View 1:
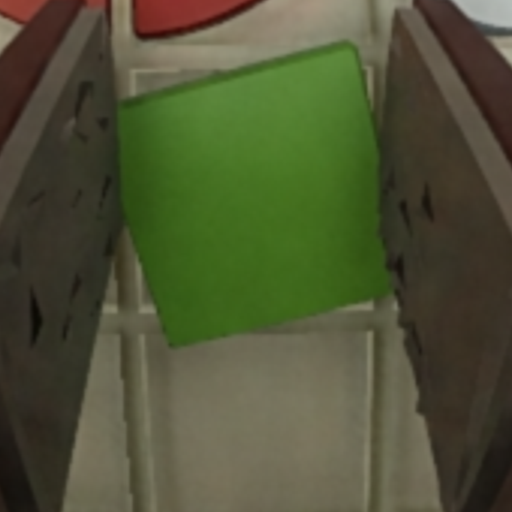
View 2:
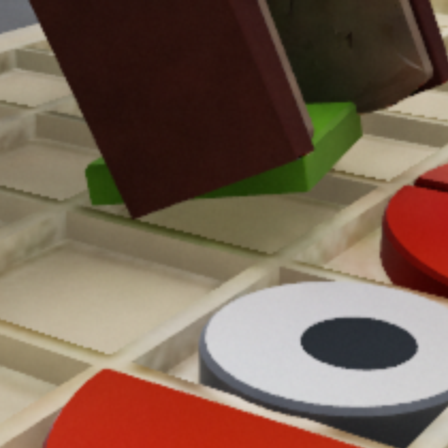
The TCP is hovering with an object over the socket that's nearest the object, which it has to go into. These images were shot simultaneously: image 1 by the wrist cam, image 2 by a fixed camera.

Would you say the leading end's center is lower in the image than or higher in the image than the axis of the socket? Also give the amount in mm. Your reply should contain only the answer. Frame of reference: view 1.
higher, 0.2 mm
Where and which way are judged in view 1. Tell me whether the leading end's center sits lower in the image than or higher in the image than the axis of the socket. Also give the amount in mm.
higher, 0.2 mm
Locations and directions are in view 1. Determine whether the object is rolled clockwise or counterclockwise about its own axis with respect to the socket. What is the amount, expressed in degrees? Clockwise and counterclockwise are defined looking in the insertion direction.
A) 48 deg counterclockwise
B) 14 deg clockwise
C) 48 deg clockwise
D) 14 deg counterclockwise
D
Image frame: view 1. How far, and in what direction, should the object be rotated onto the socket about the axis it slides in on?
14 degrees clockwise
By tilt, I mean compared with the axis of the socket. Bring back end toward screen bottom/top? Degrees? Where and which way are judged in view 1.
Toward screen top, 11°
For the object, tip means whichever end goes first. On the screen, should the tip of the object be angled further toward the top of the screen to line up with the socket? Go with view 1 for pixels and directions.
No
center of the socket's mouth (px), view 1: x=253, y=192
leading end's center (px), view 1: x=256, y=193
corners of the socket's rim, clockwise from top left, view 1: x=129, y=68, x=373, y=65, x=374, y=310, x=136, y=314
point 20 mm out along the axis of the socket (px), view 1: x=256, y=215
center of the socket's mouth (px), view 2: x=232, y=195
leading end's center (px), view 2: x=232, y=168
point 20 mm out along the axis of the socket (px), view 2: x=234, y=27
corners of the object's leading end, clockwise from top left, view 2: x=89, y=206, x=171, y=150, x=363, y=134, x=308, y=192
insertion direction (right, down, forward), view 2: [-0.01, 0.87, 0.49]
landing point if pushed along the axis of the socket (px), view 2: x=232, y=196
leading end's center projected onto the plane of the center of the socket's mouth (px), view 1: x=256, y=190
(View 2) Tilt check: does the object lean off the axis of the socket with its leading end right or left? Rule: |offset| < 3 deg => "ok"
right
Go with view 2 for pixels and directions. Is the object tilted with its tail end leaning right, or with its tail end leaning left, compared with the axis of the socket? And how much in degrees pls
left, 9 deg
